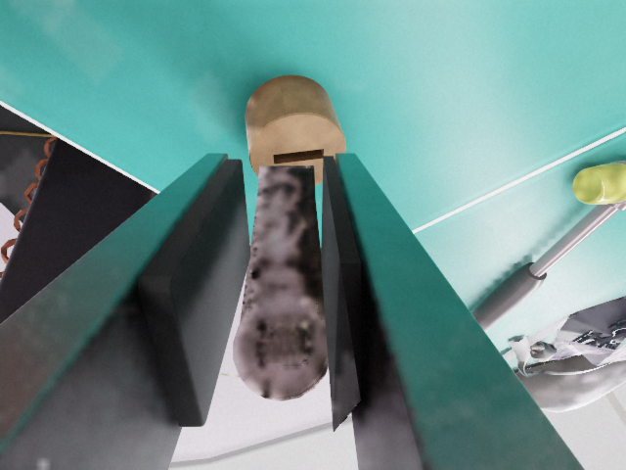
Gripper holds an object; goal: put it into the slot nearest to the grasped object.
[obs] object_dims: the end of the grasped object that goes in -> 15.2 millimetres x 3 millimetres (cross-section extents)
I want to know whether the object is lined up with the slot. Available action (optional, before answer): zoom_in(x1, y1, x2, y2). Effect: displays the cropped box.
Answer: zoom_in(70, 10, 460, 400)
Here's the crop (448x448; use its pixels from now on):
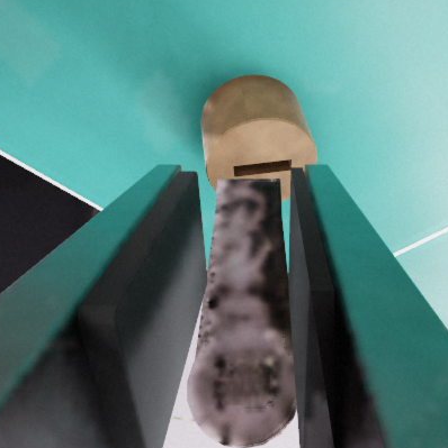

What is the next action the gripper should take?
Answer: Tilt the object's back end 10° to the right and 6° nearer to the camera, pivoting on its leading end. Move the object 4.1 mm to the right and 9.7 mm further from the camera. Then slide it straight in.
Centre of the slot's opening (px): [262, 168]
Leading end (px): [249, 182]
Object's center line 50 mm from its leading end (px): [244, 409]
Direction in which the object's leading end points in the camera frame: [-0.02, -0.87, 0.49]
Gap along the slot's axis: 14.6 mm
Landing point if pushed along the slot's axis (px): [241, 143]
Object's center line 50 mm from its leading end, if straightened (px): [292, 397]
